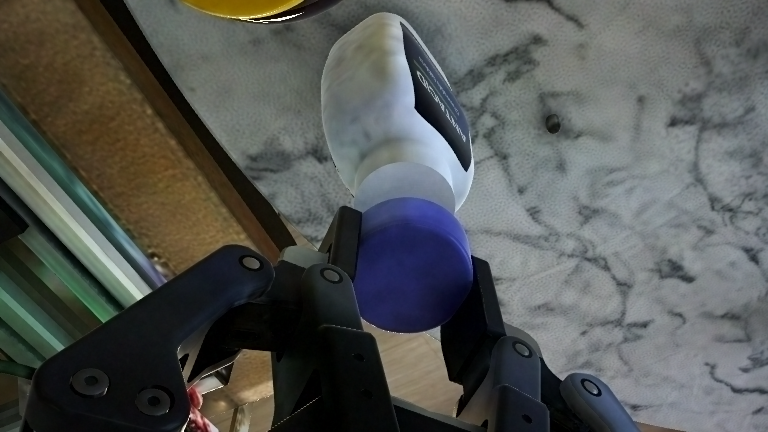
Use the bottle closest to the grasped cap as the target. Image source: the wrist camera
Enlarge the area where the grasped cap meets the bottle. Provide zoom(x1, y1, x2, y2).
zoom(280, 110, 560, 390)
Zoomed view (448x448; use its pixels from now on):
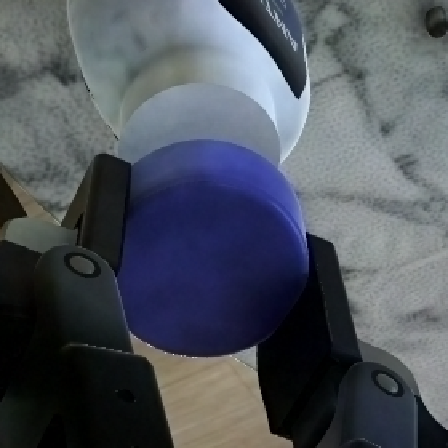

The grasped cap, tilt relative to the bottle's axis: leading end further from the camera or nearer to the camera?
Further

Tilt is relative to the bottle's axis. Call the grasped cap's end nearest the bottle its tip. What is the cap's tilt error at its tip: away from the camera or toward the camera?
The tip is off by 6° away from the camera.

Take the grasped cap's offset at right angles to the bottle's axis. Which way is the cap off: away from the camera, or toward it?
away

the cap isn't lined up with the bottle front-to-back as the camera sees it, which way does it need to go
forward, toward the camera

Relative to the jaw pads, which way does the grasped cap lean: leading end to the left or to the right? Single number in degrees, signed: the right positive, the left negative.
0

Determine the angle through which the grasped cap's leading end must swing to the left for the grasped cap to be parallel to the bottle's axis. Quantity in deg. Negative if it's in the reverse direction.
0

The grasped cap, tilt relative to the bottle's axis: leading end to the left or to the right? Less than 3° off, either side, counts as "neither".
neither

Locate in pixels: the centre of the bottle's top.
(199, 156)

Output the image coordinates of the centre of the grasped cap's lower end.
(202, 231)

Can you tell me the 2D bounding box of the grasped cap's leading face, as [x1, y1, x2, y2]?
[102, 139, 302, 315]

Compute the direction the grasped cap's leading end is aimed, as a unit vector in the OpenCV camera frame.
[0.01, -0.46, 0.89]

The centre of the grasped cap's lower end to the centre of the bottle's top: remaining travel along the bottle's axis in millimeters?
24 mm

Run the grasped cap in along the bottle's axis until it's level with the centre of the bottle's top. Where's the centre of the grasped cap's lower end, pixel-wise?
(197, 163)

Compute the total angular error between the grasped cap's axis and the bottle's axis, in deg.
6°
